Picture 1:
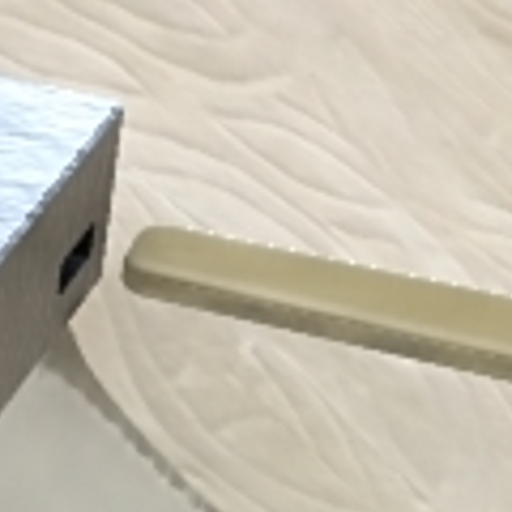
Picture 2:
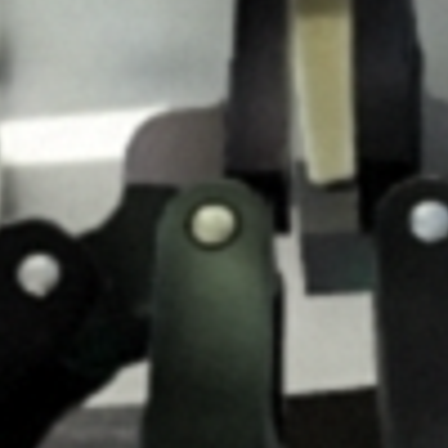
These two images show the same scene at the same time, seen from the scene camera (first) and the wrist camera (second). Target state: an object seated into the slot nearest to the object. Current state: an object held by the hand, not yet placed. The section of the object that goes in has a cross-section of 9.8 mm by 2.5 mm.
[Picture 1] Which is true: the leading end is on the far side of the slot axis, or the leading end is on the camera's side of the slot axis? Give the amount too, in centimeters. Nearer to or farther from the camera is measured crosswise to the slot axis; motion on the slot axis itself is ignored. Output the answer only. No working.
Far side, 0.32 cm

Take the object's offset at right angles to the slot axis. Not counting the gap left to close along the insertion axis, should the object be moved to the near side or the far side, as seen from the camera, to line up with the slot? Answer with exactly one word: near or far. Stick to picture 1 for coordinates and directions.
near

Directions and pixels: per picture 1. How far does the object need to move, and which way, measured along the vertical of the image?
1.3 mm toward the bottom

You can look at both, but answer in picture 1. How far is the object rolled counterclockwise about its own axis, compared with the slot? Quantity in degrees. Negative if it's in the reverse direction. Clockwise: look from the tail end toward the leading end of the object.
8
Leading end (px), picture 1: [129, 253]
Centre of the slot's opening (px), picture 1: [76, 258]
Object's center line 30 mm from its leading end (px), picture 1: [479, 331]
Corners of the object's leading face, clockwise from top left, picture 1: [144, 216], [142, 241], [113, 291], [115, 266]
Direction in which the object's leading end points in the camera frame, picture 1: [-0.96, -0.21, 0.17]
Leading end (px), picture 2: [332, 176]
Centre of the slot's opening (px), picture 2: [351, 183]
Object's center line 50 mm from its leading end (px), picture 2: [328, 33]
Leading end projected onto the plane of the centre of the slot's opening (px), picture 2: [333, 183]
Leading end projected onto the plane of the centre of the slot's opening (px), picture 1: [87, 244]

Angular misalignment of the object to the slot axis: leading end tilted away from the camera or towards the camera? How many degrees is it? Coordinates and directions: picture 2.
0 degrees
